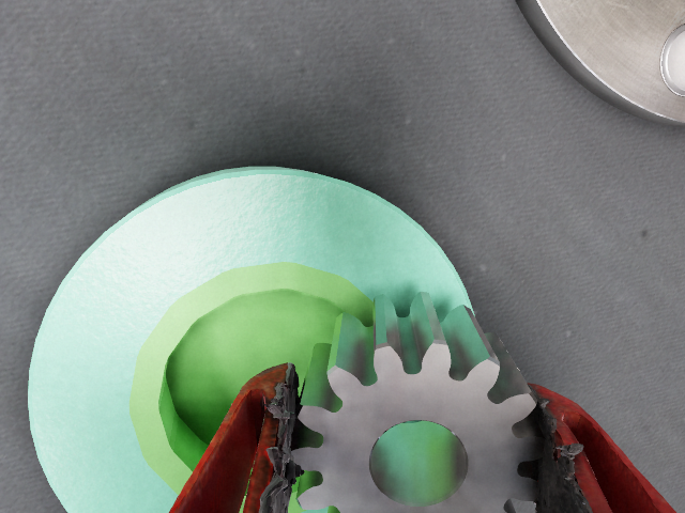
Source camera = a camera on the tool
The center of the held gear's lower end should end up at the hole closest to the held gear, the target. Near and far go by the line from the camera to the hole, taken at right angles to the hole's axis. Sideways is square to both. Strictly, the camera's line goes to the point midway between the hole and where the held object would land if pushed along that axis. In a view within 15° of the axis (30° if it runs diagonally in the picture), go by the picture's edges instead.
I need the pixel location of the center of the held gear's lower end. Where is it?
[407, 389]

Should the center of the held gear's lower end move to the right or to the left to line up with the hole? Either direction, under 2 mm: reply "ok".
left

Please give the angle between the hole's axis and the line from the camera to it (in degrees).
25.9°

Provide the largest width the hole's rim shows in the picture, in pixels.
226 px

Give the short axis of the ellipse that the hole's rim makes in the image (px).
202 px

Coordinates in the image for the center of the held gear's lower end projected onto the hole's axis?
[278, 412]

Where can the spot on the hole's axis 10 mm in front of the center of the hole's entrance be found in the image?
[280, 419]

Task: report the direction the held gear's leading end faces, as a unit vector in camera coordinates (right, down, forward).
[0.05, -0.24, 0.97]

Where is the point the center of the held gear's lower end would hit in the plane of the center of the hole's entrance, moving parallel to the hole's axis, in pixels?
[396, 375]

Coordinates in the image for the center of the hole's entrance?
[275, 396]

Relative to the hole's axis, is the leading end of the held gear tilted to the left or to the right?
right

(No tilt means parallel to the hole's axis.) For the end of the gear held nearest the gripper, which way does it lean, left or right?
left
